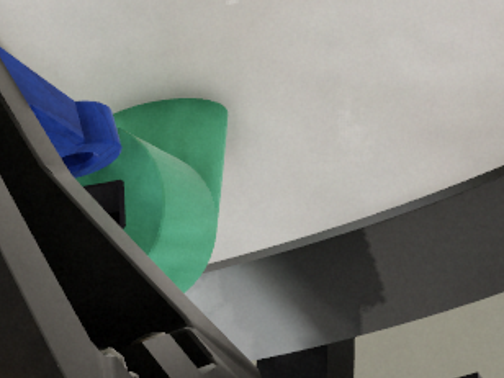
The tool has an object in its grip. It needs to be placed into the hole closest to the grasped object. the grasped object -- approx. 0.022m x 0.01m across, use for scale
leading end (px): (86, 154)
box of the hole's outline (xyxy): [34, 182, 120, 238]
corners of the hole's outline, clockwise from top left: (34, 196), (118, 182), (120, 227), (34, 238)
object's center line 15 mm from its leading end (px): (60, 138)
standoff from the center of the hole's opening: 9.9 mm
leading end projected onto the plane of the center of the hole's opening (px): (106, 162)
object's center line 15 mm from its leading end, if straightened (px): (54, 139)
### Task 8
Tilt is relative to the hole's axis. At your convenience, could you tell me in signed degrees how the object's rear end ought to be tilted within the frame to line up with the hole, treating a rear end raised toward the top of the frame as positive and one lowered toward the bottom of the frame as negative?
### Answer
-2°
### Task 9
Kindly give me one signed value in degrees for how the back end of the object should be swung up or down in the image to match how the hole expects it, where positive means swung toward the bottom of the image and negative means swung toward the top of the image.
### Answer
+2°
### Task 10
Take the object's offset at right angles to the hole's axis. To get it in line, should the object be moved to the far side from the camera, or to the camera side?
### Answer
To the far side from the camera, 2.5 mm.
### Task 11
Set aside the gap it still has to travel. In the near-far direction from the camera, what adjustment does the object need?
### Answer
Move it farther from the camera.
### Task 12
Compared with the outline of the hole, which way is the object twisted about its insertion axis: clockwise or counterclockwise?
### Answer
It's twisted counterclockwise.
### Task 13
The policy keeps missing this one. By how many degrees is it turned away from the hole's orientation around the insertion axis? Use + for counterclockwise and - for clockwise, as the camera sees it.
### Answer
12°
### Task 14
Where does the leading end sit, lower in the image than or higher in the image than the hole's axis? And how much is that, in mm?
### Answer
higher, 13.5 mm
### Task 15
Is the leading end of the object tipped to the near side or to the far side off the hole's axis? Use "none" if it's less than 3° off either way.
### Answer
far side
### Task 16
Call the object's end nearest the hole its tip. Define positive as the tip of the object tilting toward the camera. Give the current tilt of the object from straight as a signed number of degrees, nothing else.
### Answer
-5
